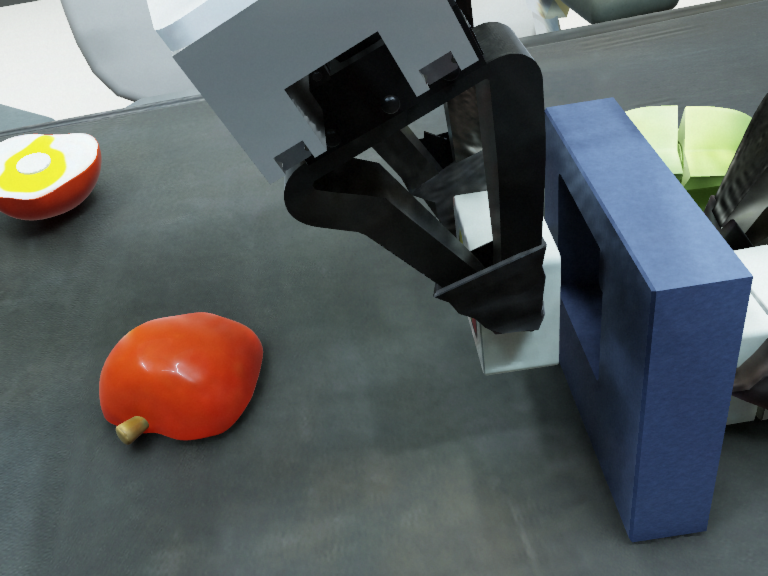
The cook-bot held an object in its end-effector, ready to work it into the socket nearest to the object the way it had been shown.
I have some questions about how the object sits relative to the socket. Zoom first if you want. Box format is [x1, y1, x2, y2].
[418, 100, 768, 450]
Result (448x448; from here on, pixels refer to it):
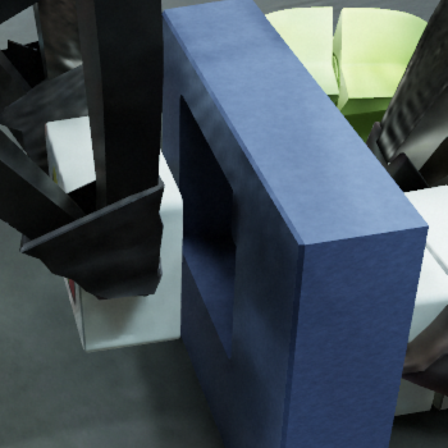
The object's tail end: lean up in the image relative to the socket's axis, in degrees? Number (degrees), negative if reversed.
1
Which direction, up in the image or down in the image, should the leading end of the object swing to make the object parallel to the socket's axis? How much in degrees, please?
up, 1 degree
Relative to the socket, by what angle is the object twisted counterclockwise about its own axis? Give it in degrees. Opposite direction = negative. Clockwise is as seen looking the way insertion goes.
1
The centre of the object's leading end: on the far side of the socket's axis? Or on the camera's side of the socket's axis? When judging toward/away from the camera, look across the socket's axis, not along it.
camera's side
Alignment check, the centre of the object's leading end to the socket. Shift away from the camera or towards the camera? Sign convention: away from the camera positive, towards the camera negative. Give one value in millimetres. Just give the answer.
2.1
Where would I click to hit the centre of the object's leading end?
[160, 221]
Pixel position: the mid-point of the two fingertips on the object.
[114, 235]
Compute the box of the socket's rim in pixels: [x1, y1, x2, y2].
[178, 90, 238, 363]
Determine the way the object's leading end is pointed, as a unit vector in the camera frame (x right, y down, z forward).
[0.99, -0.14, 0.00]
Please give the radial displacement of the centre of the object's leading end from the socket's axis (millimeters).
3.0 mm
